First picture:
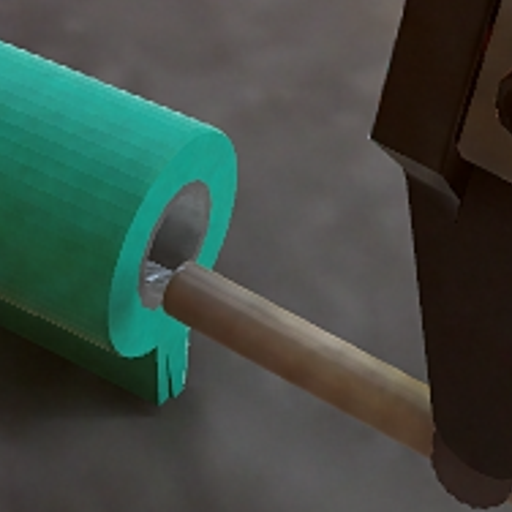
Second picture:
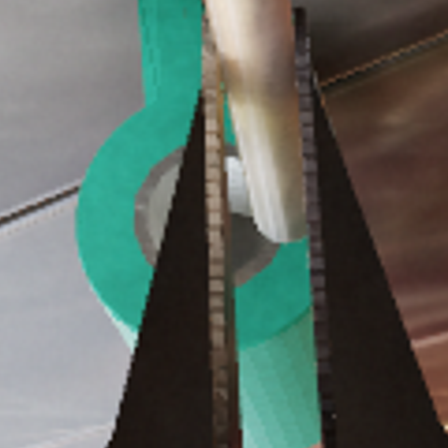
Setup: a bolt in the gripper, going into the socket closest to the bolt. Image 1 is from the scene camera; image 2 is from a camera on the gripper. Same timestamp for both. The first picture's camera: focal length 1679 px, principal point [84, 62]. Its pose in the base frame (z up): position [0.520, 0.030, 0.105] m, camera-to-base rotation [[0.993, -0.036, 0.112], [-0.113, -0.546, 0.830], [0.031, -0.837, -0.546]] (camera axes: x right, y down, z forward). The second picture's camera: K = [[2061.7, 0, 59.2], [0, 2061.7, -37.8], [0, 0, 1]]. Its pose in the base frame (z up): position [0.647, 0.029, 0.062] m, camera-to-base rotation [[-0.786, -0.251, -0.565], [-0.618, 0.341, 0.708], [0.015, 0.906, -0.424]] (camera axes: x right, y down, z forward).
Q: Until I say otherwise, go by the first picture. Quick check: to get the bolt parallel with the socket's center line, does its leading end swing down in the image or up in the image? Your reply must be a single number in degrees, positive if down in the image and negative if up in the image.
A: 3
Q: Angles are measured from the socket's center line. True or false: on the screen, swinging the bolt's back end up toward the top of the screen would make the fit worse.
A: False
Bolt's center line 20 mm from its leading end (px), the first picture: [391, 402]
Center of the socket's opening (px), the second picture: [209, 214]
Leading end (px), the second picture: [286, 213]
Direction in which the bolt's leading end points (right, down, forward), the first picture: [-0.81, -0.39, 0.45]
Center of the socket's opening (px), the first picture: [175, 245]
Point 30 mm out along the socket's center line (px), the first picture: [500, 390]
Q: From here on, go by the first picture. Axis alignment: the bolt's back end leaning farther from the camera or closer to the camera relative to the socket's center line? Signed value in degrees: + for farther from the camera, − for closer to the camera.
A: 1
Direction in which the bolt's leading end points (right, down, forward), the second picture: [0.16, 0.47, 0.87]
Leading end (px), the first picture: [176, 285]
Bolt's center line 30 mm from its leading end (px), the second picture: [254, 38]
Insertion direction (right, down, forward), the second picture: [0.19, 0.41, 0.89]
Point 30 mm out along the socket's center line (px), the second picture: [152, 72]
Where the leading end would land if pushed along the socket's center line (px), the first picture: [137, 268]
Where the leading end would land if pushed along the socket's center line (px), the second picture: [291, 229]
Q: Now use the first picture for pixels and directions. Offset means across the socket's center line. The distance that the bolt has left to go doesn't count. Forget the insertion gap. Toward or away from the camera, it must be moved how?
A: Away from the camera
